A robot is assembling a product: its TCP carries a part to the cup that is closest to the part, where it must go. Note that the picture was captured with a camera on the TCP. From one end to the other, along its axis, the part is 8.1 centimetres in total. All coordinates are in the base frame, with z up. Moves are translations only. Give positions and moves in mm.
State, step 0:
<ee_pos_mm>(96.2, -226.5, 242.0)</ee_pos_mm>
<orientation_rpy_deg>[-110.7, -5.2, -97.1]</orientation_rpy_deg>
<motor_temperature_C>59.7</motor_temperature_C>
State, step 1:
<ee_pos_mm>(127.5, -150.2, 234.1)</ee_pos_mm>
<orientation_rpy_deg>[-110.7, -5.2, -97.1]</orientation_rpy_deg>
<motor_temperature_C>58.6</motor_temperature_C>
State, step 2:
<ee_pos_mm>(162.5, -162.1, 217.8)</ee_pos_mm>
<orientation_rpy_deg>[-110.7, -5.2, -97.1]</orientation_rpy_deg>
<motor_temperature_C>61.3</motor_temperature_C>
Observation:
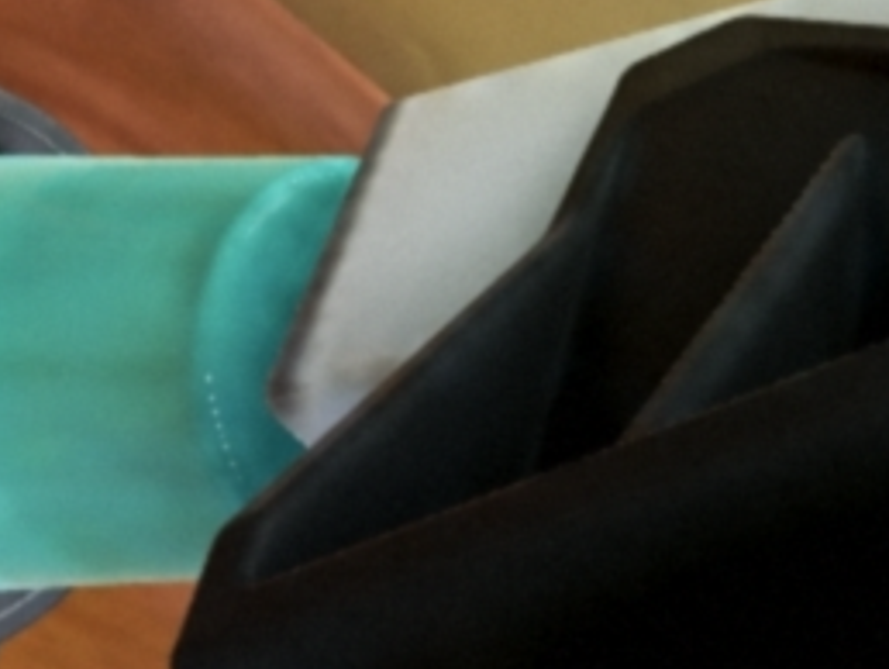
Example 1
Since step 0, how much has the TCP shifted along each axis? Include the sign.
(66.3, 64.4, -24.2)

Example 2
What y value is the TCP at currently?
-162.1 mm

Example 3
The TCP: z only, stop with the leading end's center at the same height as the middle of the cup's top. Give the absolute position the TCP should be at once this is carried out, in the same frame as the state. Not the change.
(162.5, -162.1, 207.8)

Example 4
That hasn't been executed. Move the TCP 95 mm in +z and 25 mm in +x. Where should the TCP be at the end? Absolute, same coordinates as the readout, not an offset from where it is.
(187.5, -162.1, 312.8)
